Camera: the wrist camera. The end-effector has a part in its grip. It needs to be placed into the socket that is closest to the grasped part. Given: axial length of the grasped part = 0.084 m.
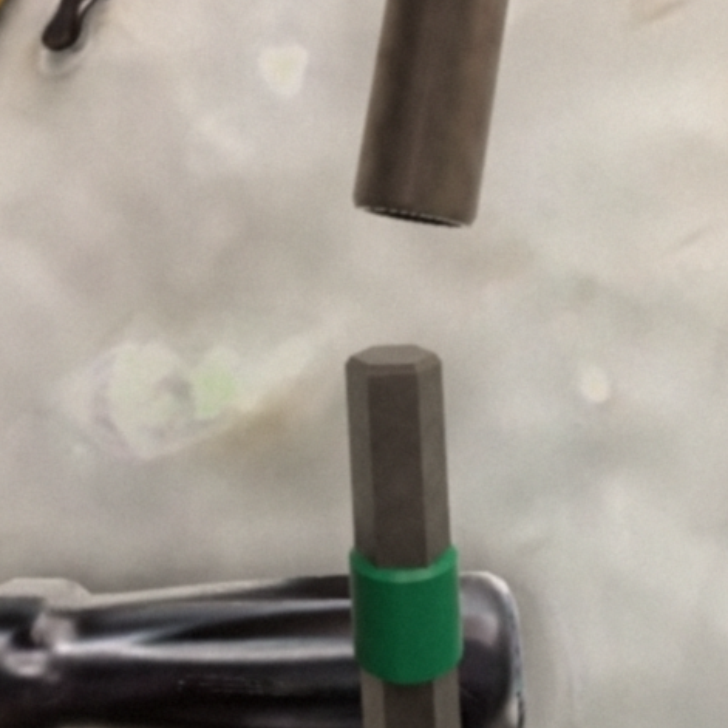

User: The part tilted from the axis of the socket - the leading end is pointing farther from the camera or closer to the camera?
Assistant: closer
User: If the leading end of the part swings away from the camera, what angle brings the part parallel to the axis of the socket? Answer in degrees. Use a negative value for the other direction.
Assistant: 11
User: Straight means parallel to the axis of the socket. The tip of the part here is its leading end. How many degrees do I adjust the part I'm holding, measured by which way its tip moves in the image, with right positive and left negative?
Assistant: 12°
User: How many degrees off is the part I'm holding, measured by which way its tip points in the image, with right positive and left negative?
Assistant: -12°
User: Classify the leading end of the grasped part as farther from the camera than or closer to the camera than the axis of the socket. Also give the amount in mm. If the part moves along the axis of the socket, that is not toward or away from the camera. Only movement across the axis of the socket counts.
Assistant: 0 mm
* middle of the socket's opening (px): [412, 218]
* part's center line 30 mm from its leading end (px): [408, 669]
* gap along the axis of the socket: 13 mm
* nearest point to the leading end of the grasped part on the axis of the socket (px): [390, 353]
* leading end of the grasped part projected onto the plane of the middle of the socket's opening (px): [414, 218]
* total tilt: 16°
